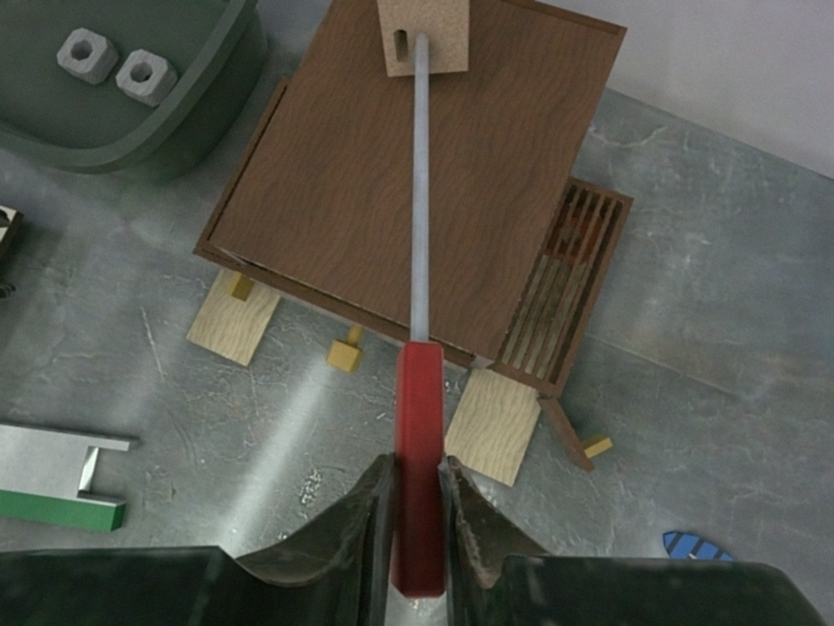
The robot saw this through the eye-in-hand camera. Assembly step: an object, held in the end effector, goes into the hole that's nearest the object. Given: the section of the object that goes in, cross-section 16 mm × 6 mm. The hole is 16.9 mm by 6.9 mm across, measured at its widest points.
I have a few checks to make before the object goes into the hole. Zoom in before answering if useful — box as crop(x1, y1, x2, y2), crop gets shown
crop(350, 0, 480, 130)
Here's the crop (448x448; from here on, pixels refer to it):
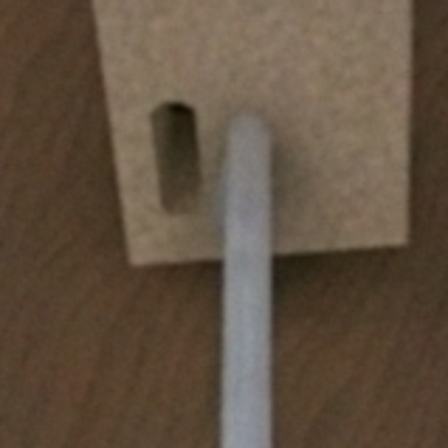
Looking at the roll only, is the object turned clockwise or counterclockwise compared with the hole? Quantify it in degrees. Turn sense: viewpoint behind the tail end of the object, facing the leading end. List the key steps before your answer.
Across its leading end, its midline runs from (221, 161) to (260, 169)
Matched to the hole, that would run from (221, 166) to (260, 164)
So it's rolled about 17° clockwise
Final answer: clockwise, 17°
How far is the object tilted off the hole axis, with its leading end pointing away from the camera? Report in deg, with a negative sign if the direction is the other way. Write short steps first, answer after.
Leading end at (241, 165)
50 mm back along its center line: (238, 405)
If it were straight, that would be at (241, 370)
The difference has a component of 36.9 px farther from the camera
At about 6.63 px/mm, that's 36.9 / 6.63 = 5.6 mm
Its tail end leans asin(5.6 / 50) = 6° that way, so its leading end points closer to the camera
Final answer: -6
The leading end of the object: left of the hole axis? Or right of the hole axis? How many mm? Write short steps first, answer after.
Leading end at (241, 165), hole at (177, 160)
Gap along the axis ≈ 2.9 mm
Pushed straight in, it lands at (241, 154)
Its miss has a component of 63.1 px right
Scale that way ≈ 6.54 px/mm
Offset = 63.1 / 6.54 = 9.6 mm
Final answer: right, 9.6 mm
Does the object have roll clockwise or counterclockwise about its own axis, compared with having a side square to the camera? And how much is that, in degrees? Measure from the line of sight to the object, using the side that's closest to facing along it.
clockwise, 12°
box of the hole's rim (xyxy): [150, 101, 203, 215]
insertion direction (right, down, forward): [0.00, -0.86, 0.51]
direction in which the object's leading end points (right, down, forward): [0.01, -0.91, 0.41]
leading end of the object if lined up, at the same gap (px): (177, 171)
